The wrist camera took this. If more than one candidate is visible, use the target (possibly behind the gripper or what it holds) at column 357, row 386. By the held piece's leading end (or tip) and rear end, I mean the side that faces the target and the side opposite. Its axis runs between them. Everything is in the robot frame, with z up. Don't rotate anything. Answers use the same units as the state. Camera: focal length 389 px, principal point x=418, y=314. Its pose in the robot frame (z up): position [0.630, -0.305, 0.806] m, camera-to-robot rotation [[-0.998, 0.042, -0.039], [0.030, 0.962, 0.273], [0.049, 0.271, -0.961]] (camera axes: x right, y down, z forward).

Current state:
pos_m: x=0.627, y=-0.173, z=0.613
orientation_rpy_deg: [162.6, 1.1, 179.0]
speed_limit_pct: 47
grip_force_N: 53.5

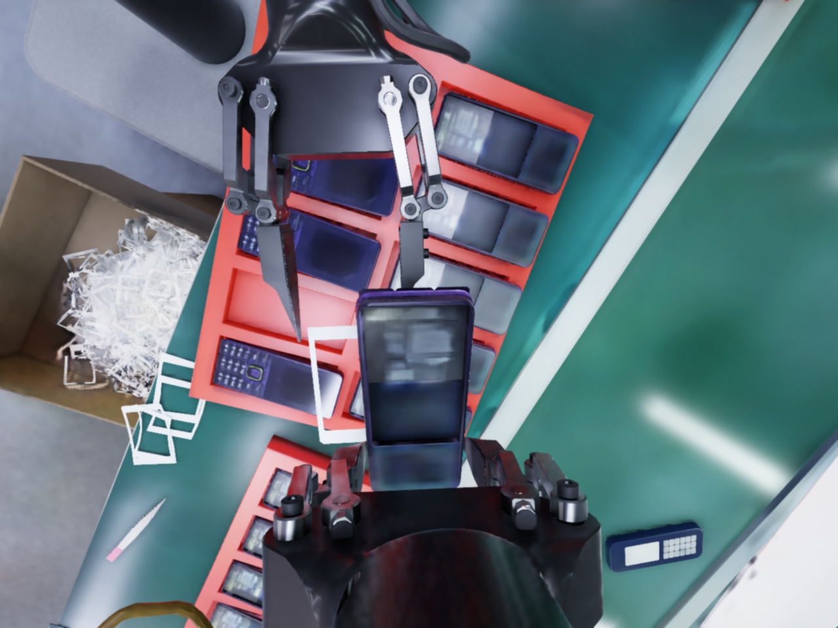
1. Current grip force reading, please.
53.5 N
